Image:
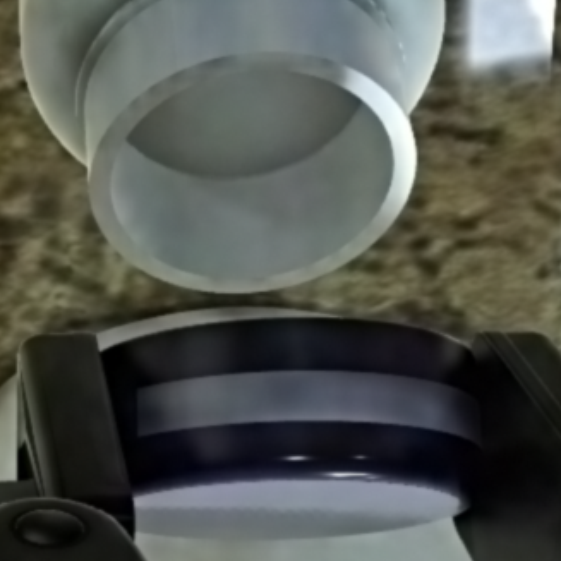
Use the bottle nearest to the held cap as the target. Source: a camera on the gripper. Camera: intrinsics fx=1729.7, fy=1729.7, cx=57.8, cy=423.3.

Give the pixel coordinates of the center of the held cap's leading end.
(273, 369)

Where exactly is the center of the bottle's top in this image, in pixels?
(251, 181)

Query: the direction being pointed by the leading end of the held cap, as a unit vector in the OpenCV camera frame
[-0.01, -0.98, 0.22]

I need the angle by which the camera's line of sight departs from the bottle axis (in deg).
44

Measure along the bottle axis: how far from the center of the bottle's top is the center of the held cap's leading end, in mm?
26 mm

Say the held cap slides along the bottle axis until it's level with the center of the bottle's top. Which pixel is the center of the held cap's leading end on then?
(249, 194)

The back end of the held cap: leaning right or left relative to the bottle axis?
Left

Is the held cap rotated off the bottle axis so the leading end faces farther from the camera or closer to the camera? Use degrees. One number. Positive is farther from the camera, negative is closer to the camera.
-26

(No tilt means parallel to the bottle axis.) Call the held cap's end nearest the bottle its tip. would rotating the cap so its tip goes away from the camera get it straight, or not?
yes

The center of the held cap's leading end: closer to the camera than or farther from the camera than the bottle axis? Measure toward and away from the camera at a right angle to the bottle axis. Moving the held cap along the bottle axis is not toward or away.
Farther

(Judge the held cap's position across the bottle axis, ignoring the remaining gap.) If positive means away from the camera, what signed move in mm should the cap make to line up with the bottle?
-2 mm

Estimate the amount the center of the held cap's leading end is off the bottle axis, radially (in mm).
2
